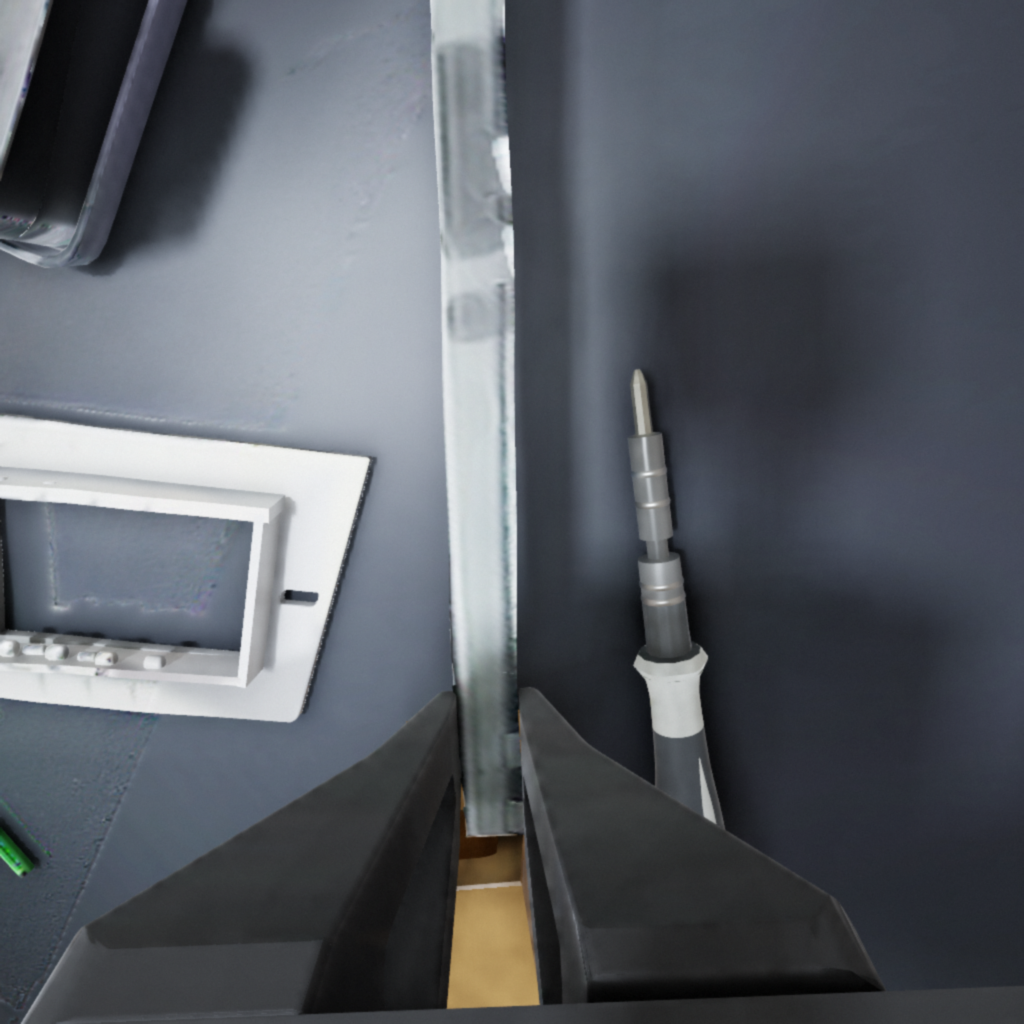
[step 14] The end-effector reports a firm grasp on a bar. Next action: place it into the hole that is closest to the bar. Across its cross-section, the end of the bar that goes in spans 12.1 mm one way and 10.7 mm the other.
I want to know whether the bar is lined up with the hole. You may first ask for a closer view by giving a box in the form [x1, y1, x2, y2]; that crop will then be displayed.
[310, 620, 610, 920]
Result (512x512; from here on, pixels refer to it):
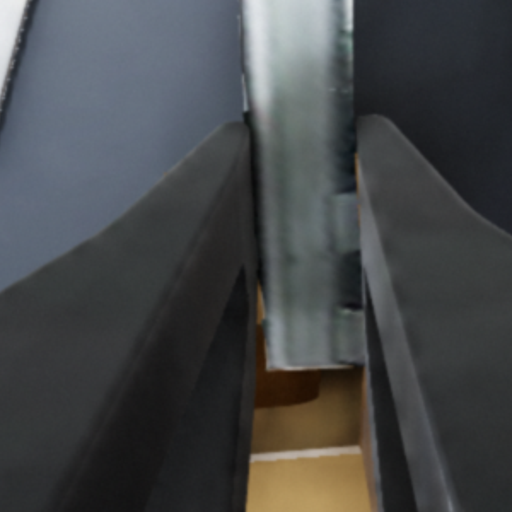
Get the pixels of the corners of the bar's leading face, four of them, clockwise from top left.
(267, 311), (361, 306), (367, 372), (264, 377)
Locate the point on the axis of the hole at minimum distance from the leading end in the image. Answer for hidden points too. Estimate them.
(261, 348)
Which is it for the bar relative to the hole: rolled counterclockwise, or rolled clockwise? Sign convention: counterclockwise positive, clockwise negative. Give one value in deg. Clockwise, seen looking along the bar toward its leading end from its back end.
5.6
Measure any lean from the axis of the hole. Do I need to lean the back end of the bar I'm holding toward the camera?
Yes.
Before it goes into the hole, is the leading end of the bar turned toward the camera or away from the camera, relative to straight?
toward
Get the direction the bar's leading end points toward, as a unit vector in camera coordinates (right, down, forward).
[0.03, 0.99, 0.15]
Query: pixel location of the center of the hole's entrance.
(263, 363)
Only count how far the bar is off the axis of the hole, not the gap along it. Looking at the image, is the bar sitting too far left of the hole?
No
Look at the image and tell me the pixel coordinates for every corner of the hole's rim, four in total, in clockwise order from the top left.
(215, 327), (327, 317), (317, 403), (194, 414)
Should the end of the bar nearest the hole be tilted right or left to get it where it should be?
right
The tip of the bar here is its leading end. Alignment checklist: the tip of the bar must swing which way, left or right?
right
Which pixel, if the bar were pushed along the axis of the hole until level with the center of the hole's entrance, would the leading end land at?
(317, 355)
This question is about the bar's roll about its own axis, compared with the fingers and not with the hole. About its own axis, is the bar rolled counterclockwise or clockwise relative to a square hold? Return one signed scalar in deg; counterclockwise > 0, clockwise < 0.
1.6
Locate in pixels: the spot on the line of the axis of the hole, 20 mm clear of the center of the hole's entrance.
(233, 192)
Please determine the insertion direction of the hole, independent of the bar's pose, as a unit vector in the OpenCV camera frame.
[0.14, 0.97, 0.21]
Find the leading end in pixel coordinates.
(315, 340)
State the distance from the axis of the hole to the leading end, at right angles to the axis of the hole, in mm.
5.7 mm
